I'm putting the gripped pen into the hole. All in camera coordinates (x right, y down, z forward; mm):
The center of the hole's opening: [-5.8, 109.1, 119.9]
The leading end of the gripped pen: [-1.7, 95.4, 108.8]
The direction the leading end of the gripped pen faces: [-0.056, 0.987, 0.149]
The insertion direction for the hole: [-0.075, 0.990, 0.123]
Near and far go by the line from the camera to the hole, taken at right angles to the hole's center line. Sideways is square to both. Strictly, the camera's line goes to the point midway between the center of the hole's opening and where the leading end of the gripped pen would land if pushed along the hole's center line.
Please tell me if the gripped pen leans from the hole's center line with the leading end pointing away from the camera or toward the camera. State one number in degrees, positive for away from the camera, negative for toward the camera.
1.5
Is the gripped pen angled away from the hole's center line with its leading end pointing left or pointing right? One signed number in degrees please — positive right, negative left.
1.0
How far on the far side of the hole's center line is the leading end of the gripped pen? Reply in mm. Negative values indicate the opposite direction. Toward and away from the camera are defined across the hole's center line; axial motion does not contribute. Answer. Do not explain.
-9.2
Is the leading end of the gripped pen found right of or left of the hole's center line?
Right
